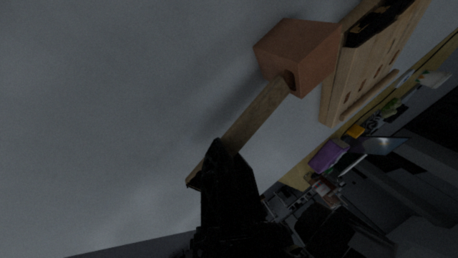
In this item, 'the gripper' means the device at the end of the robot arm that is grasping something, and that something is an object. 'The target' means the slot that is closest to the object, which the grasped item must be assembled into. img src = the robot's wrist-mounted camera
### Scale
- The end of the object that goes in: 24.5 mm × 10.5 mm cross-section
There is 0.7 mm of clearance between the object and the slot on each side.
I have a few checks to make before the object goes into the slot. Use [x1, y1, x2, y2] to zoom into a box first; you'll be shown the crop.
[210, 40, 320, 150]
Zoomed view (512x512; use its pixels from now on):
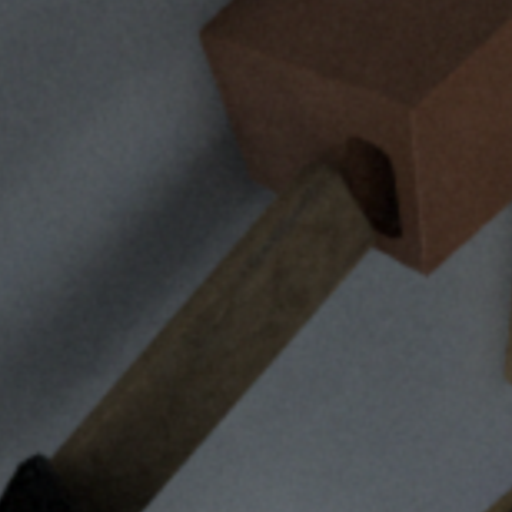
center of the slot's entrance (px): (374, 190)
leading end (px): (342, 202)
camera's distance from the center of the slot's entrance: 14.6 cm
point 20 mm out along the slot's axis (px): (298, 259)
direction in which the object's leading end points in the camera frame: [0.66, -0.75, -0.02]
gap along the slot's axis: 1 mm
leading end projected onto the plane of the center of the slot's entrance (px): (347, 198)
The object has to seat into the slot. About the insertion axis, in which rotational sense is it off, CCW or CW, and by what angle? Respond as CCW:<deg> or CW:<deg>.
CCW:19.9
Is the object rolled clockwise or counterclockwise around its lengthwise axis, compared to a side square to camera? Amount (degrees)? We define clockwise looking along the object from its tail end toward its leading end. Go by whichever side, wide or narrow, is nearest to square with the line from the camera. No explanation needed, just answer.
34.7° clockwise
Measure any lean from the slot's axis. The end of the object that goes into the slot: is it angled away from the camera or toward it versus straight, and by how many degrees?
Away from the camera, 2.3°
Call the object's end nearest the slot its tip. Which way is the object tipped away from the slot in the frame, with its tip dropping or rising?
rising
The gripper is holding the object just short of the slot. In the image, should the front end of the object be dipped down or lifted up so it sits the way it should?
down
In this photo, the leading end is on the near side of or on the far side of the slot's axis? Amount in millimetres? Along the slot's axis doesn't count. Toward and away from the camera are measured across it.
11 mm to the far side
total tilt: 7.4°
